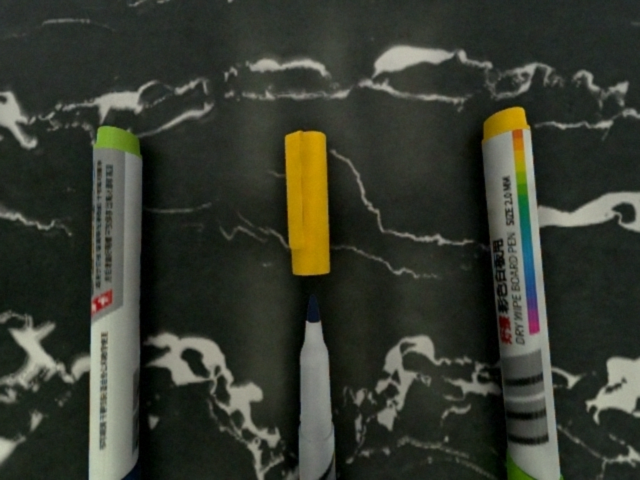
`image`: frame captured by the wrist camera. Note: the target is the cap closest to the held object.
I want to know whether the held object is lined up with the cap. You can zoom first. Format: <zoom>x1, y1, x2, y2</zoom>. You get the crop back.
<zoom>220, 230, 400, 410</zoom>
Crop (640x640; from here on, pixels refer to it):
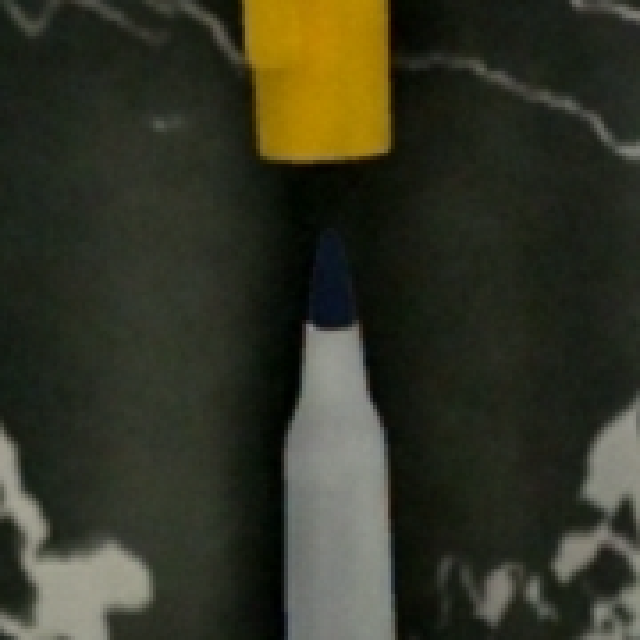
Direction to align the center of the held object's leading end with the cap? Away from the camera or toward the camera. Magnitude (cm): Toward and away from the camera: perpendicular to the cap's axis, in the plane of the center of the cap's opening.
Unclear from this view: probably between 0.50 cm toward and 0.60 cm away. A closer look or another angle would help.
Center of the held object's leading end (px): (329, 230)
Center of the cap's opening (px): (324, 151)
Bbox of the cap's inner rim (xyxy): [268, 144, 380, 159]
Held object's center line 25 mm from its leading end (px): (338, 545)
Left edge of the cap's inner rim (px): (268, 154)
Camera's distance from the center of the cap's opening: 5.9 cm
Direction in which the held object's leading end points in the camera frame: [-0.03, -1.00, 0.05]
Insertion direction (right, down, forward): [-0.04, -1.00, 0.04]
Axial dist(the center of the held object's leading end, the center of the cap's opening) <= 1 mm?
No
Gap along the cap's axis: 0.64 cm
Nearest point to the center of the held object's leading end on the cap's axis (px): (327, 229)
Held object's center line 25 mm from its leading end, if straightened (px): (342, 542)
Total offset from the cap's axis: 0.04 cm
